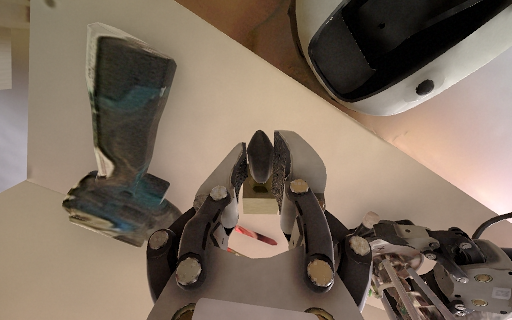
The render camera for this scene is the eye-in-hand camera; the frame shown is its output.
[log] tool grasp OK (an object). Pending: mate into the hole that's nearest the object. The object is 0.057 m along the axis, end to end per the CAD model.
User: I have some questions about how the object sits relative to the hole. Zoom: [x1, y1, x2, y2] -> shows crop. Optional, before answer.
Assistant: [210, 90, 320, 200]
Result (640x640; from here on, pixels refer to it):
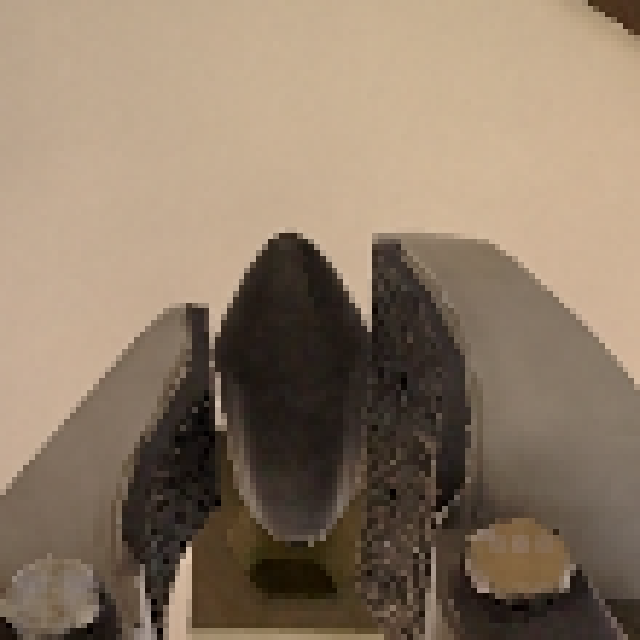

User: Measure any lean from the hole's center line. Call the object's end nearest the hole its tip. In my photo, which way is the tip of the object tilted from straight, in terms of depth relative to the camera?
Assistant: Toward the camera

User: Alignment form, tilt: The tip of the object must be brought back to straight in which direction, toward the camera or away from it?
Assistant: The tip must be brought back 8° away from the camera.

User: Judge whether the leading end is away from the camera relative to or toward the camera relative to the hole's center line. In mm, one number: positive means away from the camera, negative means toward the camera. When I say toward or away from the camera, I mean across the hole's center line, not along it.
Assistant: -0.5

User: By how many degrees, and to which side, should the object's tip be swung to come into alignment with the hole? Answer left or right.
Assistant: 6 degrees, left

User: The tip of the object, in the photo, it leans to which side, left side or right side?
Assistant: right
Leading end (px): (299, 532)
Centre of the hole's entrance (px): (298, 537)
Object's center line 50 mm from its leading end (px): (290, 286)
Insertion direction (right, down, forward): [-0.04, 0.53, 0.85]
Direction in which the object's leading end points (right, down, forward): [0.04, 0.65, 0.76]
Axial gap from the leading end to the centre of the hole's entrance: 2.7 mm
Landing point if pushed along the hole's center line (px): (298, 540)
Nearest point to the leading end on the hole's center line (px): (299, 529)
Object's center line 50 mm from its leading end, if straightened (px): (326, 339)
